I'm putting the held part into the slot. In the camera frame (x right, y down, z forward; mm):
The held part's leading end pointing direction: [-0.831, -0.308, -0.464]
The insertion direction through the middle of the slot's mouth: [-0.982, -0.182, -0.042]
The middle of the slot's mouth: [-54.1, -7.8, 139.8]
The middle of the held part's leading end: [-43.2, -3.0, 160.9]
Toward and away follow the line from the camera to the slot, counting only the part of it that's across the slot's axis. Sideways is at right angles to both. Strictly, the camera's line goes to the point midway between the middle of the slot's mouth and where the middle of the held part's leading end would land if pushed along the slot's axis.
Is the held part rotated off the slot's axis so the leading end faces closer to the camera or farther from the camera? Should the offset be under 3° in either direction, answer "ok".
closer

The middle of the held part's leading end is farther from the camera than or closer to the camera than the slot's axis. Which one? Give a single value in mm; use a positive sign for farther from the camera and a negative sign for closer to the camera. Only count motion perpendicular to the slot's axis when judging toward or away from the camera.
21

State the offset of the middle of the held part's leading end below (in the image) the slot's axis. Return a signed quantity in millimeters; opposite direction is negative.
2

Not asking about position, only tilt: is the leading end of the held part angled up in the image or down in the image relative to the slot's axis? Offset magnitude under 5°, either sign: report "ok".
up
